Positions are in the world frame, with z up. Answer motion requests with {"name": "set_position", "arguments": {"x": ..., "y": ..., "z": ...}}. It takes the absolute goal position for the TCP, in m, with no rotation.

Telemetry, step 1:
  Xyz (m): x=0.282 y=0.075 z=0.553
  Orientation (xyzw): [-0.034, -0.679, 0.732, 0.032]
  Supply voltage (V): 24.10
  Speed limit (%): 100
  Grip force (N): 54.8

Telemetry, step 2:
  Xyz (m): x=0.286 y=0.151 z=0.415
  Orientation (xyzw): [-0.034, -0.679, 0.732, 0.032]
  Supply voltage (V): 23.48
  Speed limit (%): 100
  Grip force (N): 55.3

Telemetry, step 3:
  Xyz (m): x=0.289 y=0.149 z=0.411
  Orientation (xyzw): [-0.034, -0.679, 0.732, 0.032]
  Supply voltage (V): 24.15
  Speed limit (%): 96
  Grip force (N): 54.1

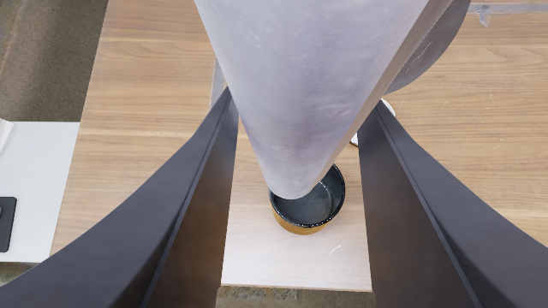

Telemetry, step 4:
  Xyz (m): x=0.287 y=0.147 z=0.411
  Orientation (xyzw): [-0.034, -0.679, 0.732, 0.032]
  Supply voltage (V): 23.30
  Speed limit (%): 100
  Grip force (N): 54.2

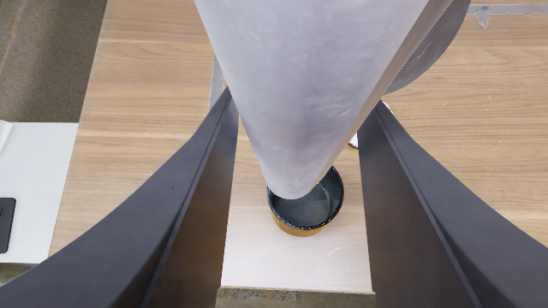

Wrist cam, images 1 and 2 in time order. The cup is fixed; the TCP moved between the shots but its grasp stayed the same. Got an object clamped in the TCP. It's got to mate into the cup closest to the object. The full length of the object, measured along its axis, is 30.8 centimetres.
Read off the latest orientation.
[-0.034, -0.679, 0.732, 0.032]
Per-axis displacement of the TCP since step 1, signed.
x=0.005 y=0.072 z=-0.142
